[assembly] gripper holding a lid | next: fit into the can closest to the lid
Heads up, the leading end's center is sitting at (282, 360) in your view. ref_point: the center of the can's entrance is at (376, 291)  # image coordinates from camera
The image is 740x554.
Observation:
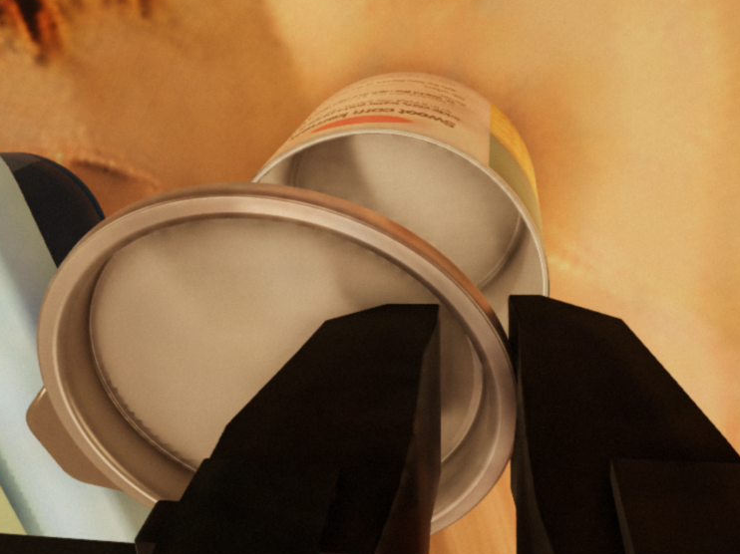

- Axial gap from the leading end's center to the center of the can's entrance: 38.7 mm
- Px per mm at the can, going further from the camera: 5.0
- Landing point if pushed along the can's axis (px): (333, 254)
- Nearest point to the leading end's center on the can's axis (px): (339, 408)
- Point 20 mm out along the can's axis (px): (359, 343)
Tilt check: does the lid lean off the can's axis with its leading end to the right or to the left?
Left
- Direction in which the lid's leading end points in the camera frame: [0.18, -0.57, 0.80]
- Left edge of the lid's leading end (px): (91, 296)
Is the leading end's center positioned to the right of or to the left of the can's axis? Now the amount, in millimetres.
Left, 9.5 mm
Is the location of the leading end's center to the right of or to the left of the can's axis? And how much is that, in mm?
Left, 9.5 mm
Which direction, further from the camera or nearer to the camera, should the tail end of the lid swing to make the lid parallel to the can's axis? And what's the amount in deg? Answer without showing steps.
Nearer, 10°
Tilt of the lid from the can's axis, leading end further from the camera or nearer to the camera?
Nearer
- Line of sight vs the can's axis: 26°
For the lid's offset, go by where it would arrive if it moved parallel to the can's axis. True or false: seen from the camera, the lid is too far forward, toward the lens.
True
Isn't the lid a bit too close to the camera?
Yes
